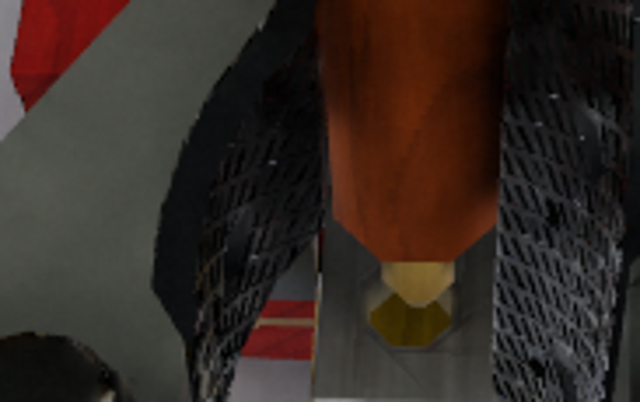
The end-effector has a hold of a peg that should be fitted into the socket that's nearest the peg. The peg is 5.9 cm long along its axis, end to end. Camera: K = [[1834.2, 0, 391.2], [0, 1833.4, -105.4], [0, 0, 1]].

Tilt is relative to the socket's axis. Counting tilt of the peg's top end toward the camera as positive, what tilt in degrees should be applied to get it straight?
6°

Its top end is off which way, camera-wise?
Away from the camera.

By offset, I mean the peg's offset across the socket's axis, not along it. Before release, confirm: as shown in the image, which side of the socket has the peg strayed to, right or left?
Right
